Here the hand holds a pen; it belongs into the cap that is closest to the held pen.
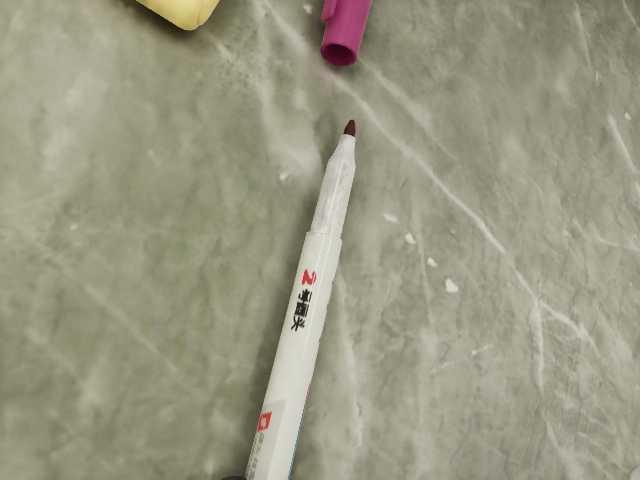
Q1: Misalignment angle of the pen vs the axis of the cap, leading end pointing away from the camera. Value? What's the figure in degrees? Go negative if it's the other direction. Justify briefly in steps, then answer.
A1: If it were straight, the pen would be seen about 63° from end-on
It's seen about 63° from end-on
Its back end leans 63 - 63 = 0°
So: 0
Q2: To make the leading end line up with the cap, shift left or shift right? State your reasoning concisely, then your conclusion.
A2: Leading end at [352, 120], cap at [338, 55]
Gap along the axis ≈ 17.6 mm
Pushed straight in, it lands at [365, 65]
Its miss has a component of 28.8 px right
Scale that way ≈ 3.43 px/mm
Offset = 28.8 / 3.43 = 8.4 mm
So: Left
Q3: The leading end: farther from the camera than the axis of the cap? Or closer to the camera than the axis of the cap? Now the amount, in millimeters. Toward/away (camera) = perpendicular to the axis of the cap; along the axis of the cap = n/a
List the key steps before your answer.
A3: Leading end at [352, 120], cap at [338, 55]
Gap along the axis ≈ 17.6 mm
Pushed straight in, it lands at [365, 65]
Its miss has a component of 3.5 px farther from the camera
Scale that way ≈ 2.08 px/mm
Offset = 3.5 / 2.08 = 1.7 mm
So: Farther, 1.7 mm
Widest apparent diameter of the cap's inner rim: 32 px
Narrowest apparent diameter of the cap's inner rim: 20 px
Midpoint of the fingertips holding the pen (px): [271, 475]
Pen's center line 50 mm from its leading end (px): [311, 290]
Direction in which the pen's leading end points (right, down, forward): [0.23, -0.96, 0.18]
